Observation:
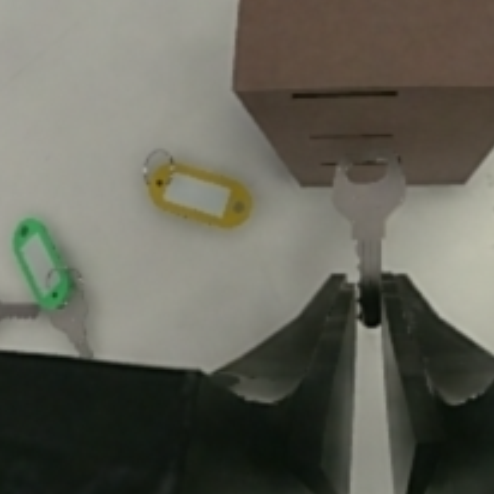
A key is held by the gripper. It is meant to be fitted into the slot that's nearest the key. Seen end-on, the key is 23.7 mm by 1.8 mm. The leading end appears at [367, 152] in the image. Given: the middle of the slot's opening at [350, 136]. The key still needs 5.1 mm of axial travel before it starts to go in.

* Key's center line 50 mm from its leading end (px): [369, 324]
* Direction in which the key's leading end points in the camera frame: [-0.01, -0.99, 0.15]
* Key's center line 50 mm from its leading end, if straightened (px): [370, 324]
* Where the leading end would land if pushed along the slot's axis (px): [367, 135]
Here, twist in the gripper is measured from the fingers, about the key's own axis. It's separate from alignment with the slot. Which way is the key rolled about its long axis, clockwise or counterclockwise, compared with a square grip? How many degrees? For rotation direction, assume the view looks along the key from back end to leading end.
Counterclockwise, 27 degrees
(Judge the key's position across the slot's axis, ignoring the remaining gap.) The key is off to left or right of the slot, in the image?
Right
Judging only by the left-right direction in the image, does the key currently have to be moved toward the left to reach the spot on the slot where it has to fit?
Yes
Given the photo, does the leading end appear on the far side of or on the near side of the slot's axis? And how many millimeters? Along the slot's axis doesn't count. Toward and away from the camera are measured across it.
Unclear from this view: somewhere between 3.0 mm to the near side and 8.0 mm to the far side. A closer look or another angle would help.
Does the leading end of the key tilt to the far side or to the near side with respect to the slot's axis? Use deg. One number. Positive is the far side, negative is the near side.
-1
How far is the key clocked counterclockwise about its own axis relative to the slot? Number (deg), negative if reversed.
+27
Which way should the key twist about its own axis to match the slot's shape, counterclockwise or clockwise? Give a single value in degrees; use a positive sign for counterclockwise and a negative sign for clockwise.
-27
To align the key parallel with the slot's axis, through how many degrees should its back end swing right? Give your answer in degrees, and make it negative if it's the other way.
0
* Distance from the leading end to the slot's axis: 5.0 mm
